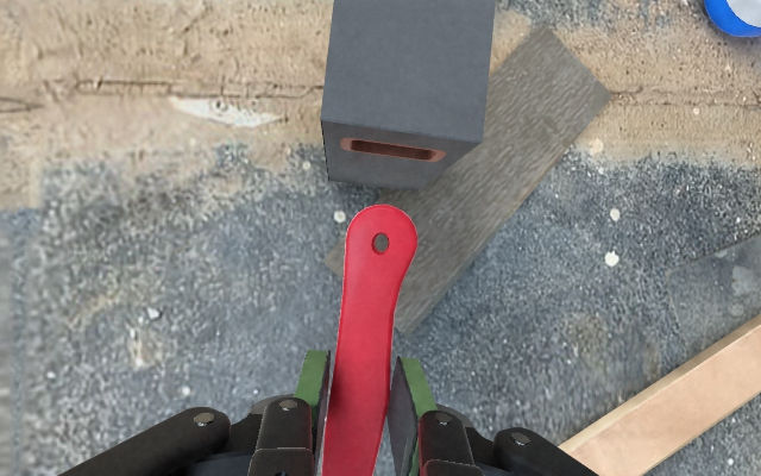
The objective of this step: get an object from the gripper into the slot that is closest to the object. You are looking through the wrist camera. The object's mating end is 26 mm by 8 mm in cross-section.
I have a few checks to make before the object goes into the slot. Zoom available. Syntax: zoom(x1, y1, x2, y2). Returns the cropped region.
zoom(210, 76, 610, 476)
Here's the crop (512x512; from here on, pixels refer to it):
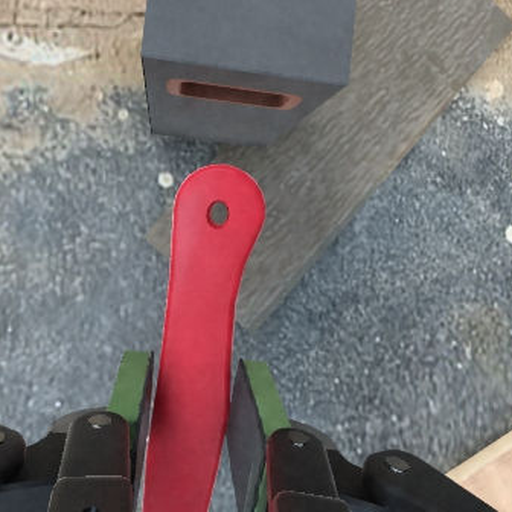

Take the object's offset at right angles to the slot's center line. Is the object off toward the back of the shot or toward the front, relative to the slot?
Toward the front

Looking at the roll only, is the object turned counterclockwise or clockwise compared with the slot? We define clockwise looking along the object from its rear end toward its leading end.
Counterclockwise

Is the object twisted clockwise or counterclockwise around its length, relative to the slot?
Counterclockwise

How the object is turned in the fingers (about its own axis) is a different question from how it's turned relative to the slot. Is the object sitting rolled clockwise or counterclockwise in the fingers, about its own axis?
Counterclockwise

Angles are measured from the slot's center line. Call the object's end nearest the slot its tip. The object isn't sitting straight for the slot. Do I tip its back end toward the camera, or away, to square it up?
Toward

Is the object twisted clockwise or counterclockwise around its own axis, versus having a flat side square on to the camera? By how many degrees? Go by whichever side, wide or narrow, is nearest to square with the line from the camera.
Counterclockwise, 6 degrees

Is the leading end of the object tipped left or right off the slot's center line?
Right

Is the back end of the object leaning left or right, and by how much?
Left, 2°
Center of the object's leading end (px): (226, 164)
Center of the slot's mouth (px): (233, 95)
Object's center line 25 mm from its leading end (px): (214, 252)
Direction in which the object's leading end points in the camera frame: [0.14, -0.99, -0.06]
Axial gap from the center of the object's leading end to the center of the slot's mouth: 20.7 mm
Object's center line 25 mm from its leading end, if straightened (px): (217, 253)
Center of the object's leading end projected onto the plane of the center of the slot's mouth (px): (234, 92)
